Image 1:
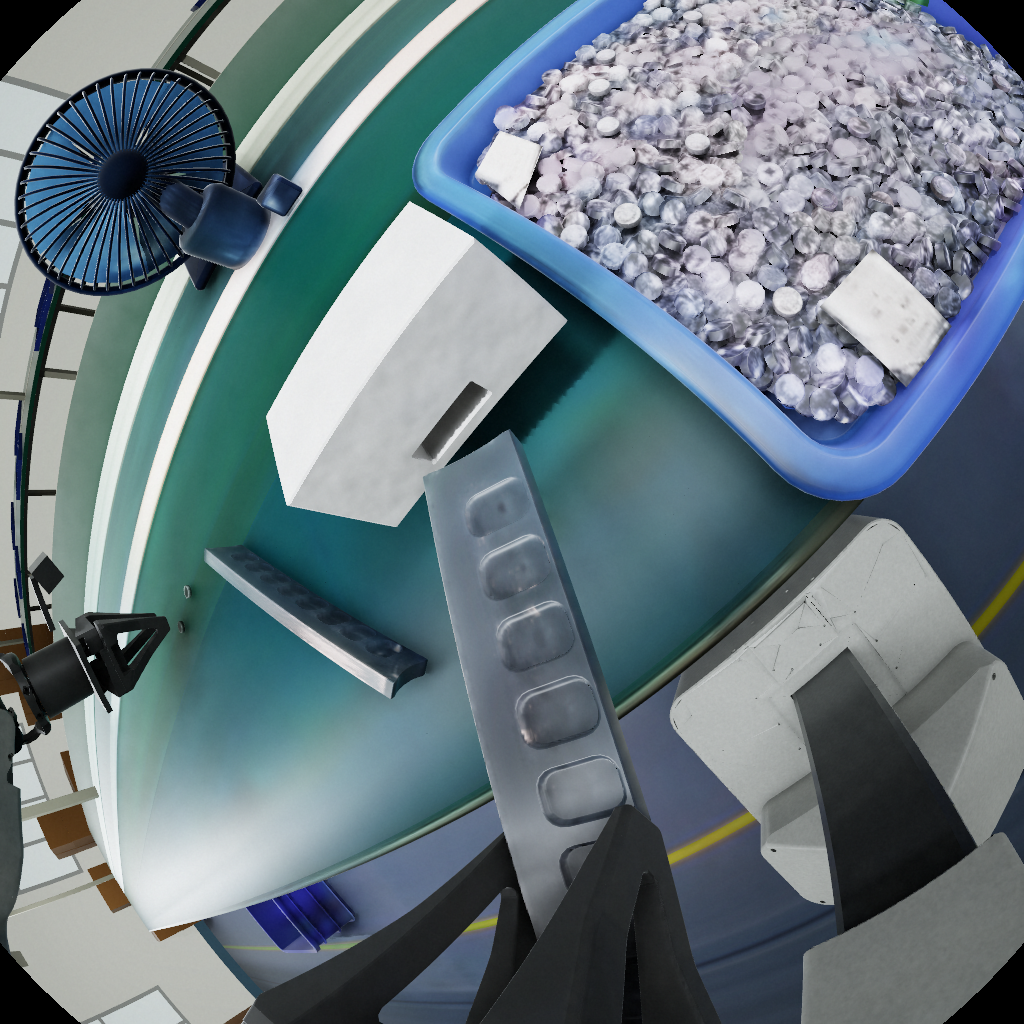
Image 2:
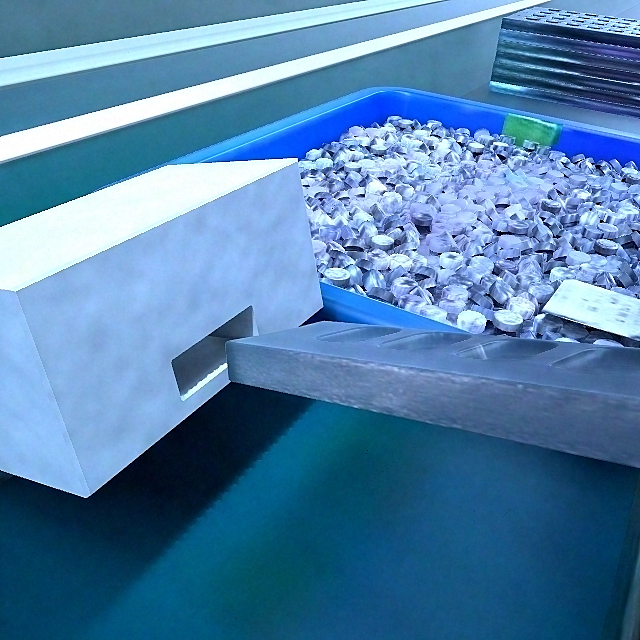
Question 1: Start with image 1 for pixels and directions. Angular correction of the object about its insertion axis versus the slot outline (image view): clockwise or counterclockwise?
counterclockwise
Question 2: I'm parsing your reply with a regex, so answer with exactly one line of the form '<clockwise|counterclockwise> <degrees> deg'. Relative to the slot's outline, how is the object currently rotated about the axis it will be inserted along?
clockwise 15 deg
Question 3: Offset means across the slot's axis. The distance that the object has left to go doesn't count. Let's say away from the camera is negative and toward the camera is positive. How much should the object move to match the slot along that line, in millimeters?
-2.6 mm
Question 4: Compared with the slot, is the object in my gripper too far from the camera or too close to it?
It's too close to the camera.
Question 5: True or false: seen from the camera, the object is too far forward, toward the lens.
True
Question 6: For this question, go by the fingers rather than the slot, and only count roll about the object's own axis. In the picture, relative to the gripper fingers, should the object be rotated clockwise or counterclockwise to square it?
It should be rotated counterclockwise.
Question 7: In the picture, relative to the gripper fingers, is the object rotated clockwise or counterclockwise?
It's rotated clockwise.
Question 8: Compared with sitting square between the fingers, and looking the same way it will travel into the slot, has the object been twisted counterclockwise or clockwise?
clockwise
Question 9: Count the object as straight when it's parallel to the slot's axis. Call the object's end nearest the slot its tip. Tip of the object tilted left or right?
Right
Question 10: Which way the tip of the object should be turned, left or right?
It should be turned to the left.
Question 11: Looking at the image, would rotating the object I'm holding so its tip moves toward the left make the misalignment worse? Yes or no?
No
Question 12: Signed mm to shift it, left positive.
-1.3 mm
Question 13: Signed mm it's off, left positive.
1.3 mm
